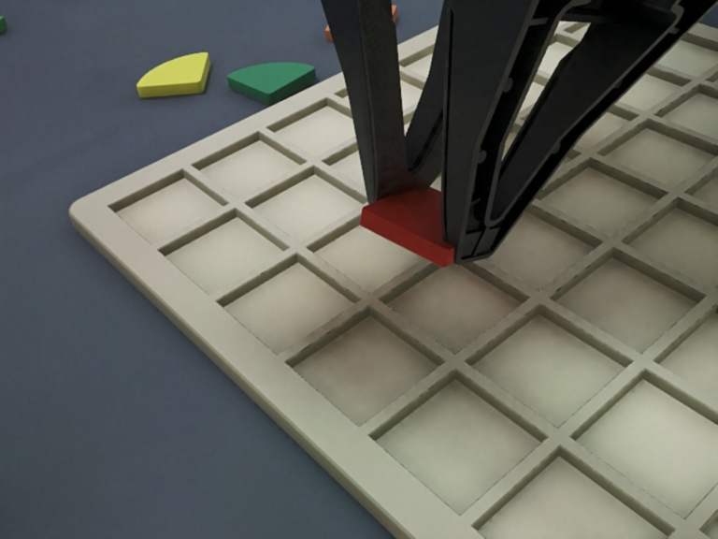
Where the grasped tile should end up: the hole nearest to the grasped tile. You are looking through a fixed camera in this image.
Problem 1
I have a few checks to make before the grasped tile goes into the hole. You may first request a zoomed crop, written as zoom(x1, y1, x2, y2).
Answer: zoom(240, 100, 580, 440)
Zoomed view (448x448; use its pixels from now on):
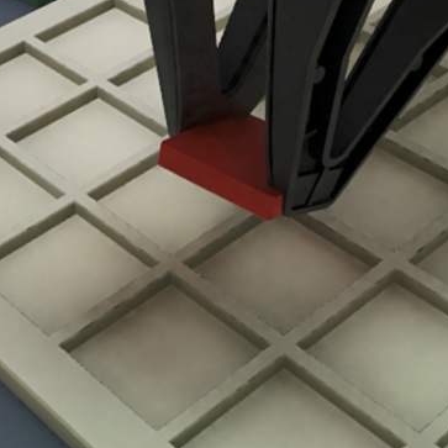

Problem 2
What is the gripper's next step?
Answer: Swing the grasped tile's rear end 12.2 deg left and 12.0 deg to the near side, pivoting on its bottom. Turn it 9.6 deg clockwise, as seen from its rear end. Move the grasped tile 5 mm right and 6 mm to the near side. Then slide it straight in.

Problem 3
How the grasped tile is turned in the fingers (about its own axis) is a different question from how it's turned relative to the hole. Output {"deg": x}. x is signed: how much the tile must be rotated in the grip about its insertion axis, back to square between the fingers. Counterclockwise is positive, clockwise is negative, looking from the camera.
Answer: {"deg": -10.5}

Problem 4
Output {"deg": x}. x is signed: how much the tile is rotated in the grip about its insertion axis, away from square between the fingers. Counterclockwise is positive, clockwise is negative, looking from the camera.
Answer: {"deg": 10.5}

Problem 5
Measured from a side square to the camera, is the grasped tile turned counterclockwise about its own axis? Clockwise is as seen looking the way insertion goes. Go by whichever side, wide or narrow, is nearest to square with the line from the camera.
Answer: No

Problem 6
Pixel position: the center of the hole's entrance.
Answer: x=281, y=261

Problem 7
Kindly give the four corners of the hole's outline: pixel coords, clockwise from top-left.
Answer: x=182, y=262, x=279, y=197, x=382, y=260, x=283, y=335

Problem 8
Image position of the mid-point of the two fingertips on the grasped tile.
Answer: x=250, y=165

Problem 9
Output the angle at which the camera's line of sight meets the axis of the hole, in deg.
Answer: 46.4 deg

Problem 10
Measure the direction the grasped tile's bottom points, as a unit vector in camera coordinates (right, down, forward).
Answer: [-0.15, 0.85, 0.50]

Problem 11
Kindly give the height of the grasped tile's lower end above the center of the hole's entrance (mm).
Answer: 16 mm

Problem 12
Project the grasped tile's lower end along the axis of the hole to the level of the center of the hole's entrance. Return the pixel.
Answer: x=252, y=238
